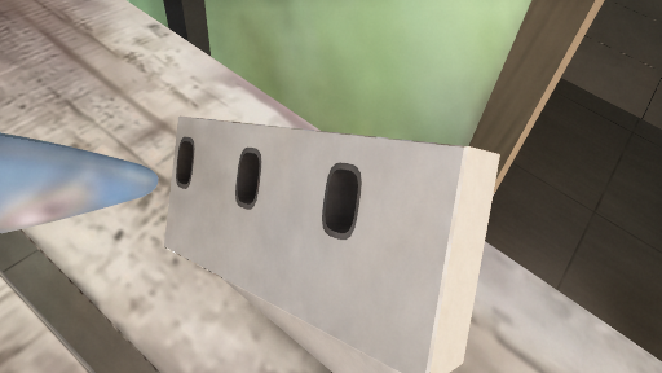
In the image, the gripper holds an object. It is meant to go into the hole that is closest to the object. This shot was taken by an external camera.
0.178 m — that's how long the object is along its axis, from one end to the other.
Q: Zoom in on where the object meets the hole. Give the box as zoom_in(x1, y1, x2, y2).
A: zoom_in(50, 0, 420, 370)
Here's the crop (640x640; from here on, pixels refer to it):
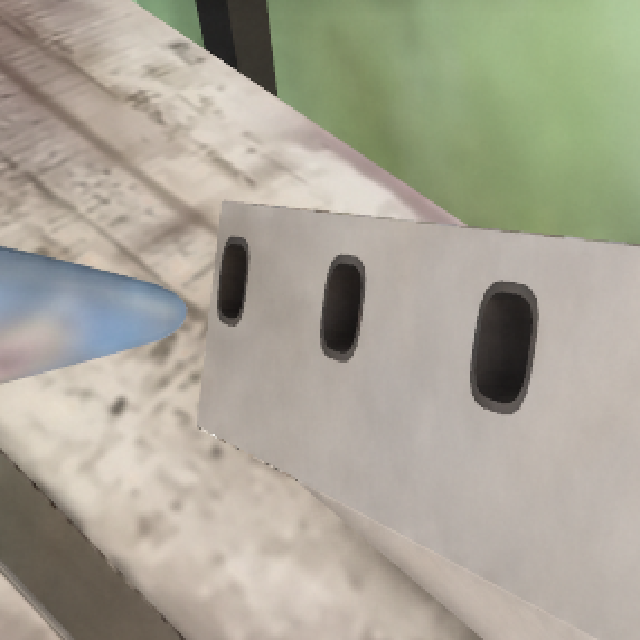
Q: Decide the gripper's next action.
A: Swing the object's back end 3° up in the image, pivoting on its leading end. Move the object 2 mm up in the image. Then guide it straight in.
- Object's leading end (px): [184, 311]
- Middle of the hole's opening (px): [342, 307]
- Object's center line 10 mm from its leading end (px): [104, 312]
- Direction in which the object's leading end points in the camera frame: [0.67, -0.03, 0.75]
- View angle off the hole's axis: 52°
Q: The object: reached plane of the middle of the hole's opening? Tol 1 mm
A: No
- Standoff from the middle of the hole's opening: 25 mm
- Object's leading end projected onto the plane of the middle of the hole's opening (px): [340, 317]
